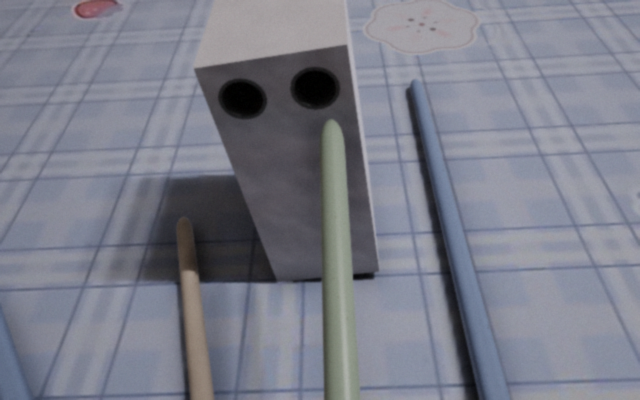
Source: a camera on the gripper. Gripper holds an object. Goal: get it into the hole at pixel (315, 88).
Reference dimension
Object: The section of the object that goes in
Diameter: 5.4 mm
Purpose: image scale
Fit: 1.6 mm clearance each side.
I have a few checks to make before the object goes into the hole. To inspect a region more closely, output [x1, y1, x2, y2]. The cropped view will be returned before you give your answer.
[220, 20, 410, 210]
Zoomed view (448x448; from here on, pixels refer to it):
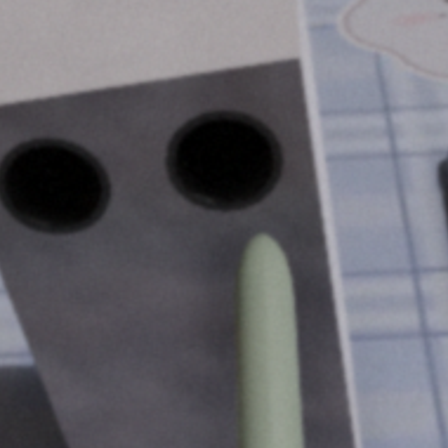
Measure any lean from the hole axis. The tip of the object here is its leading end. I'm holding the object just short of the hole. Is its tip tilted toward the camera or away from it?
Toward the camera.
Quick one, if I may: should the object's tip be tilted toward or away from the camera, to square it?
Away
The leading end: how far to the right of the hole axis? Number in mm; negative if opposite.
+3.2
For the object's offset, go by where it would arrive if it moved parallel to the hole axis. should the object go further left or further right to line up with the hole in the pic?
further left
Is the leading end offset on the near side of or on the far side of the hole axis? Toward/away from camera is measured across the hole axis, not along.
Far side
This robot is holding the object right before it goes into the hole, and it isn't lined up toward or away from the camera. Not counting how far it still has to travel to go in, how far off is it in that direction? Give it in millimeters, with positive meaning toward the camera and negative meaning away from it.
-6.9 mm
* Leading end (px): [261, 237]
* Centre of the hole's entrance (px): [224, 162]
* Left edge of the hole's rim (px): [174, 163]
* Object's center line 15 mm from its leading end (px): [267, 374]
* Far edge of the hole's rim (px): [225, 203]
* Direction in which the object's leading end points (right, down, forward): [-0.02, -0.86, 0.51]
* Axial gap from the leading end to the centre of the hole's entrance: 1.6 mm
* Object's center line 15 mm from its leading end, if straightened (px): [265, 346]
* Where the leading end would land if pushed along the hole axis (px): [261, 226]
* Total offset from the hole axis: 7.7 mm
